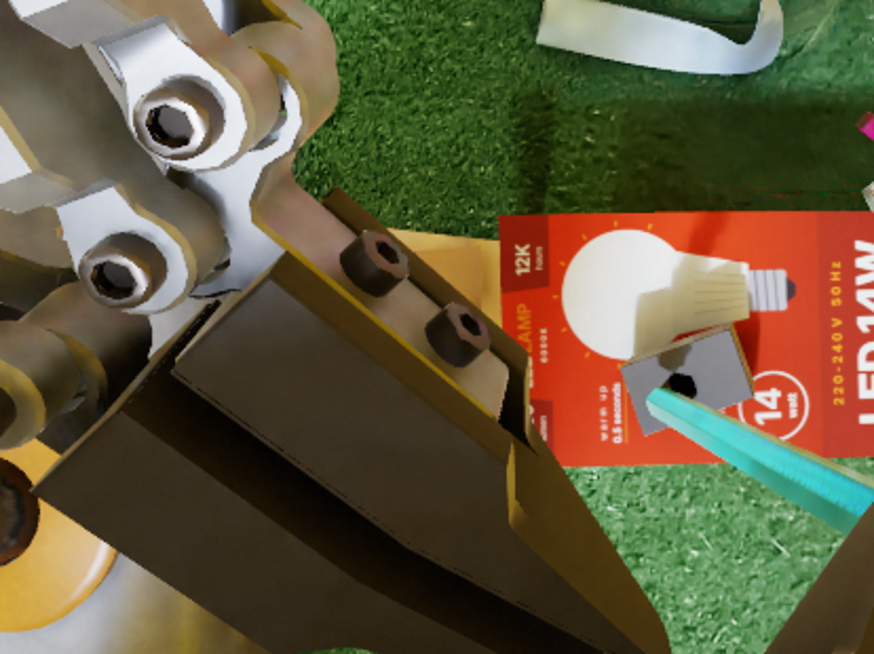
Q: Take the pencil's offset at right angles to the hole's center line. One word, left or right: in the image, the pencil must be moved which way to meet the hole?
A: right
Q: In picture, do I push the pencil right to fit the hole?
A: Yes
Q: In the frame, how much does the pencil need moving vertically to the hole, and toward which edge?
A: 1 mm, toward the top edge
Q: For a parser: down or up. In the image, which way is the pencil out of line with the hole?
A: down
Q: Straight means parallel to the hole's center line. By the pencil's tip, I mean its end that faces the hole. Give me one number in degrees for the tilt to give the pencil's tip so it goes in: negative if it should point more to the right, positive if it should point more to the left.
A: -16.2°
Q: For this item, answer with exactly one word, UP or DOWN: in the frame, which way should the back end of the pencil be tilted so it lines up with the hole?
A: DOWN
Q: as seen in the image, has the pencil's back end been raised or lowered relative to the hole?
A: it's been raised.
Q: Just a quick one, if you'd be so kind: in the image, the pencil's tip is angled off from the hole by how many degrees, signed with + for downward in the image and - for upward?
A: +2.4°
